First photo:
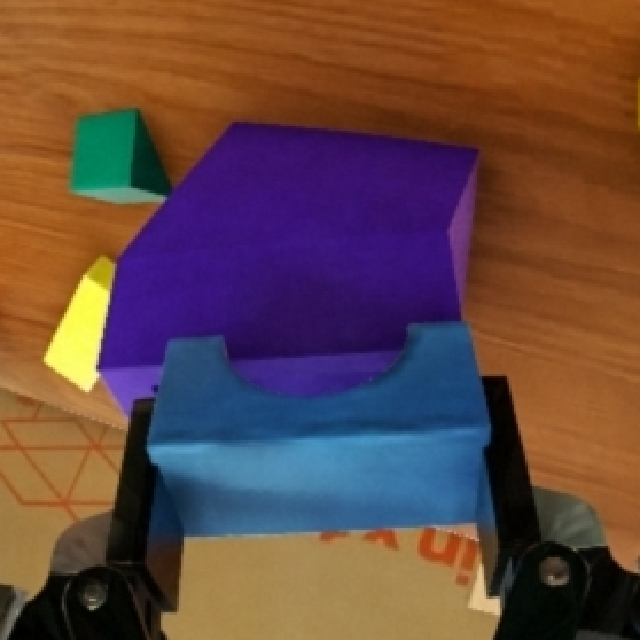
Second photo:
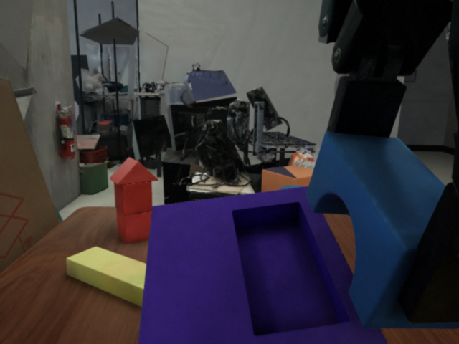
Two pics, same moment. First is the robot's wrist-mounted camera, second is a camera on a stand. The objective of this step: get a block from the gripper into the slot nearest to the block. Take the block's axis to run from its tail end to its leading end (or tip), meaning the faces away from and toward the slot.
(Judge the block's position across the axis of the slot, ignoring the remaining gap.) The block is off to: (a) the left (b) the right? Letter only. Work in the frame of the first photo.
b
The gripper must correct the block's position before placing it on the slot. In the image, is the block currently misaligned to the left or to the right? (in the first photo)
To the right
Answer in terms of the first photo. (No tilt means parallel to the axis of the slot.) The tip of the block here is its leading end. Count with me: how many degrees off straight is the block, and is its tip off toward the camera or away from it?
12.7 degrees, away from the camera.
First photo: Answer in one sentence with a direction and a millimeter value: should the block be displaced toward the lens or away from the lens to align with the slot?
It should be displaced 28.9 mm away from the lens.
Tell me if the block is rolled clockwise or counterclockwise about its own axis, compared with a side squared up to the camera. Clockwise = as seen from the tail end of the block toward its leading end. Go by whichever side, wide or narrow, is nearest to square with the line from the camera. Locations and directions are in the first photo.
counterclockwise
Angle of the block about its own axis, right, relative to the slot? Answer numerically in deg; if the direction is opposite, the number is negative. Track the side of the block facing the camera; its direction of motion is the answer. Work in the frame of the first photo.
0.9
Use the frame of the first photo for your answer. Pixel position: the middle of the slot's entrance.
[285, 410]
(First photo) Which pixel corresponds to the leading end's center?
[322, 379]
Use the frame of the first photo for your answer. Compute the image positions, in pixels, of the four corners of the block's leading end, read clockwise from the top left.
[168, 337], [468, 318], [461, 417], [197, 432]
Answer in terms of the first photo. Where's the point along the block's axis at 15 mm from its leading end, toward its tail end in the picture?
[322, 433]
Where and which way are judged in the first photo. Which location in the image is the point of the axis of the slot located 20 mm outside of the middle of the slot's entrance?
[285, 482]
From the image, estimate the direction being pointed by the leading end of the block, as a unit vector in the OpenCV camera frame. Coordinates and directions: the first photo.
[-0.02, -0.73, 0.68]
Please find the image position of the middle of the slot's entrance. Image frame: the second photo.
[280, 256]
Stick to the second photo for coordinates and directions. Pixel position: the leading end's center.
[368, 250]
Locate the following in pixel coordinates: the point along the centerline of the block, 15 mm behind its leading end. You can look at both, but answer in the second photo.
[384, 216]
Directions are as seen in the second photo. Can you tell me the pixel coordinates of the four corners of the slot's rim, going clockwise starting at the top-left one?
[231, 210], [299, 201], [351, 321], [254, 336]
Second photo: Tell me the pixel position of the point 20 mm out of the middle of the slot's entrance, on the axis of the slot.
[280, 215]
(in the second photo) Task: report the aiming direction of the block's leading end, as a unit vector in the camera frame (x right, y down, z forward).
[-0.14, 0.84, 0.53]
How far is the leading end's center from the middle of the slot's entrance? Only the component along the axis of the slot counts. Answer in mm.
9.6 mm
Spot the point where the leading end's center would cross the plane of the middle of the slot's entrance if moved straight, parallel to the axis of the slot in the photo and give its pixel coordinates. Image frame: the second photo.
[365, 270]
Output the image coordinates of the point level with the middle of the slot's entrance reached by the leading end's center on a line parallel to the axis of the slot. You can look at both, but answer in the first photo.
[321, 342]
